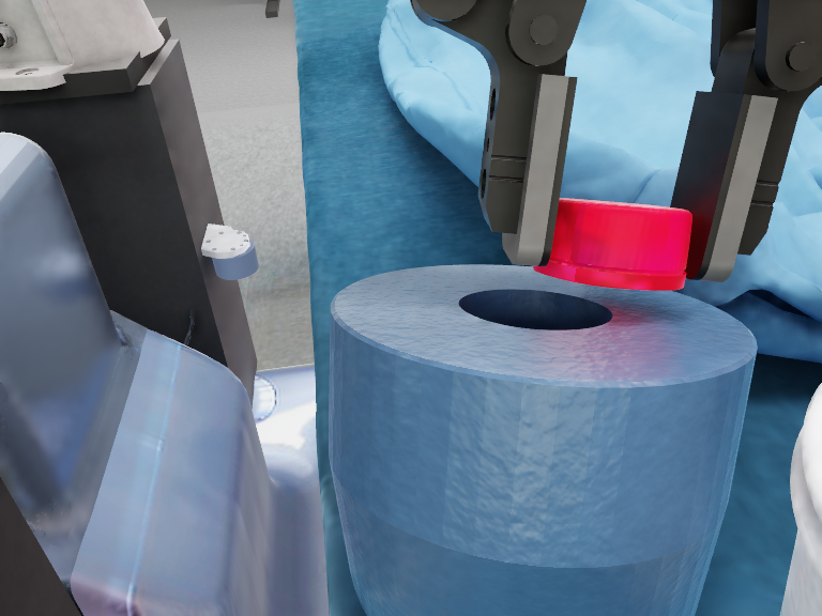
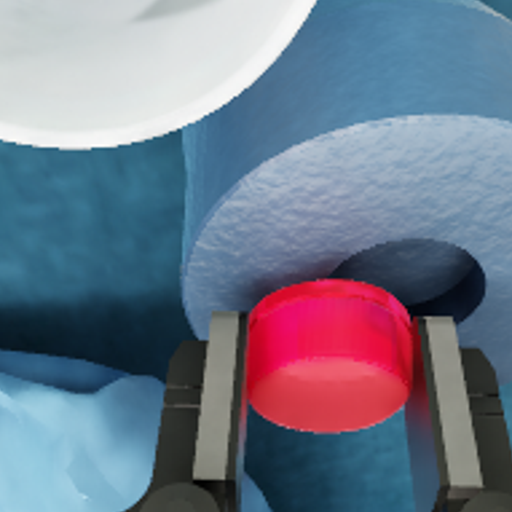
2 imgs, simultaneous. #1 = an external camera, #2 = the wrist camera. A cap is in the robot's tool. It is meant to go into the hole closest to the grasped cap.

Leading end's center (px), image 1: (606, 278)
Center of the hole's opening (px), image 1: (534, 307)
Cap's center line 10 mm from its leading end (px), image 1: (613, 232)
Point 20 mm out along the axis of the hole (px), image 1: (543, 215)
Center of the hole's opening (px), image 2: (402, 295)
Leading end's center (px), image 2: (328, 326)
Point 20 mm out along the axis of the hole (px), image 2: (416, 378)
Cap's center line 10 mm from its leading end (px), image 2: (329, 370)
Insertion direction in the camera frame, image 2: [-0.03, -0.78, 0.63]
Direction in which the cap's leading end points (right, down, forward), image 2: [0.03, -0.83, 0.56]
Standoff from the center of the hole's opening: 6.9 mm
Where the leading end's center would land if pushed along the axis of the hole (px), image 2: (326, 298)
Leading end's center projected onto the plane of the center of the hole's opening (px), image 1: (602, 309)

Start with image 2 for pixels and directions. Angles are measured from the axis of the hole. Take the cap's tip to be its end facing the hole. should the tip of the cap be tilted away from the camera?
yes

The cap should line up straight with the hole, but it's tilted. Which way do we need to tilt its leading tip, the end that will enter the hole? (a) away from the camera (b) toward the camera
a

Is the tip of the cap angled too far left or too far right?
Too far right

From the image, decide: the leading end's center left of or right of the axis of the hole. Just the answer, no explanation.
Left

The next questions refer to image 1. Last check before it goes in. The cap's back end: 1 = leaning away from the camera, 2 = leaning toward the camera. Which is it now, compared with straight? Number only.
1

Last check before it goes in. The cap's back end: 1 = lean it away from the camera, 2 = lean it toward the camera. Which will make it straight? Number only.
2
